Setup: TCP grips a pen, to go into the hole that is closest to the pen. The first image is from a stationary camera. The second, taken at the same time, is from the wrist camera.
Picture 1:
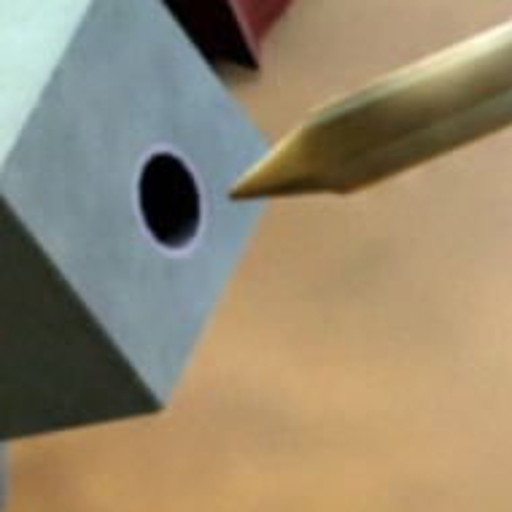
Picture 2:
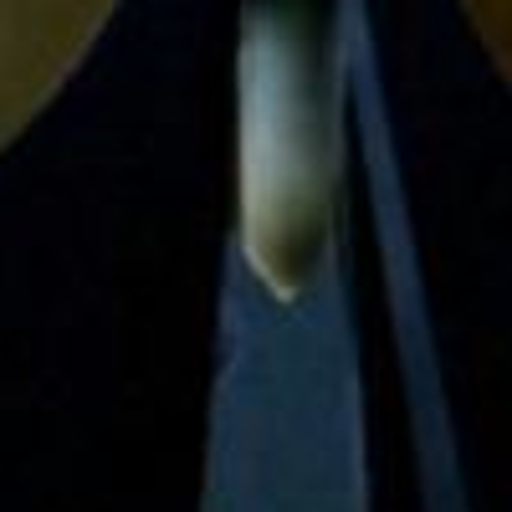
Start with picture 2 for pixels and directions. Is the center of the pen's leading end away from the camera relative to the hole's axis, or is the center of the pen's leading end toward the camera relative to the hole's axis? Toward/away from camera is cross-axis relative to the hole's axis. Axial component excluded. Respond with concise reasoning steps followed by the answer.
Picture 2: leading end at (286, 297), hole at (196, 333)
Picture 1: leading end at (231, 195), hole at (169, 200)
Let g be the gap along the axis, d the offset away from picture 2's camera, and s the offset to the right in picture 2
s ≈ 9.3 mm
In picture 2 it looks 5.3 mm out along the axis: 0.49 g + 0.87 d - 0.05 s = 5.3
In picture 1 it looks 6.2 mm out along the axis: 0.79 g + 0.18 d - 0.59 s = 6.2
Solving: g = 15.2 mm, d = -2.0 mm
Final answer: Toward
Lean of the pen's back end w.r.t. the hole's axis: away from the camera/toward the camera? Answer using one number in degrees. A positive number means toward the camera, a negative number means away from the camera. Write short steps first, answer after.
If it were straight, the pen would be seen about 31° from end-on
It's seen about 23° from end-on
Its back end leans 31 - 23 = 8° toward the camera, so its leading end points away from the camera
Final answer: 8
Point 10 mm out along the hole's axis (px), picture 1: (244, 184)
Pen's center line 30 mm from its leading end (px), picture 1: (465, 93)
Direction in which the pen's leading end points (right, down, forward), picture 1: [-0.79, 0.35, 0.50]
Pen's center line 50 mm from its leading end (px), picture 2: (290, 29)
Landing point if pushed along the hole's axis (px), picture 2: (266, 376)
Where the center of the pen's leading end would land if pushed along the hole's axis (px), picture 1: (116, 219)
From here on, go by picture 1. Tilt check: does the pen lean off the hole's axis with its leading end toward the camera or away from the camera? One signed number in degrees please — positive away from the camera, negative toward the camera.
-4
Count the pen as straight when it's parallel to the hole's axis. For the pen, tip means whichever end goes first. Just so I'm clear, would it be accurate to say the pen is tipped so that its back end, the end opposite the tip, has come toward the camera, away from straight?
No
